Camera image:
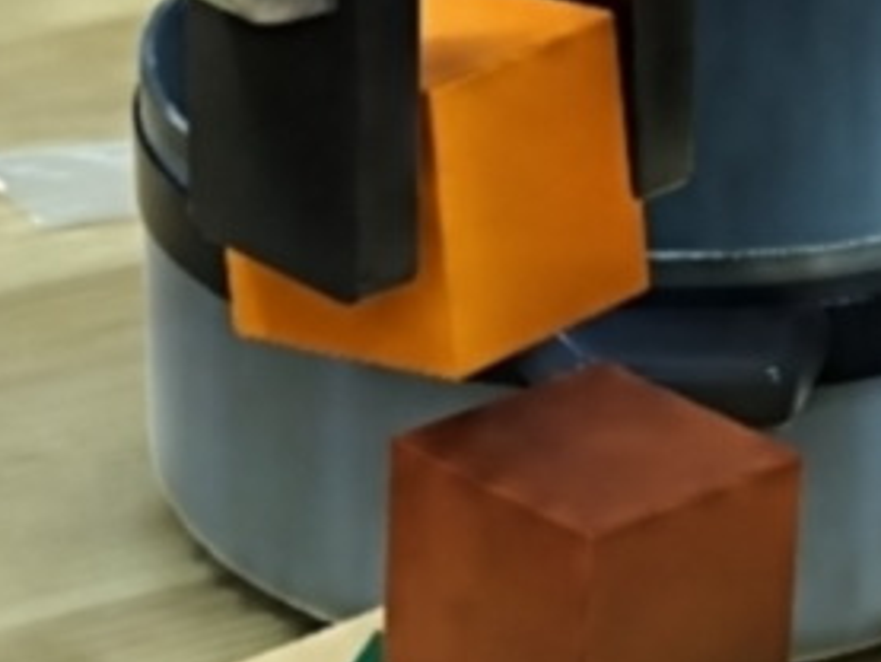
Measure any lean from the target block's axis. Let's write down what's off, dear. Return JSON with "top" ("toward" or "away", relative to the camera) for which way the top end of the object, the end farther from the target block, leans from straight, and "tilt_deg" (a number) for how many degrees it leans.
{"top": "away", "tilt_deg": 5}
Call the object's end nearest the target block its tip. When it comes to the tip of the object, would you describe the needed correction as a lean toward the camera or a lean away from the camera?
Away
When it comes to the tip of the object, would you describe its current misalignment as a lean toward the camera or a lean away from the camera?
Toward
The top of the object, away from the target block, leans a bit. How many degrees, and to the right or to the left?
7° to the left
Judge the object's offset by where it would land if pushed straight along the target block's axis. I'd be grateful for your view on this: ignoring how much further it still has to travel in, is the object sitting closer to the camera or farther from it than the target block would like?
farther
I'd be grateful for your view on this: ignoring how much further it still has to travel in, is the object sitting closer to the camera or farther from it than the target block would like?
farther
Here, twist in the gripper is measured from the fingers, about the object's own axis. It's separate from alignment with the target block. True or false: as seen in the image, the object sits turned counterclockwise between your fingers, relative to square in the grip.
True
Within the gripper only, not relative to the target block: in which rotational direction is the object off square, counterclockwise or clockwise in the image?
Counterclockwise
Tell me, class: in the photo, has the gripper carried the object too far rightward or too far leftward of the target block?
It has carried it too far leftward.
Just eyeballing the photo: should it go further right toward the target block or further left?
It should go further right.
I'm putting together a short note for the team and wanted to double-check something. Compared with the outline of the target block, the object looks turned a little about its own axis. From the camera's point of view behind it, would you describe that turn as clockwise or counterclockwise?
Counterclockwise
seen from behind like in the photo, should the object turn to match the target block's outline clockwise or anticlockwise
clockwise
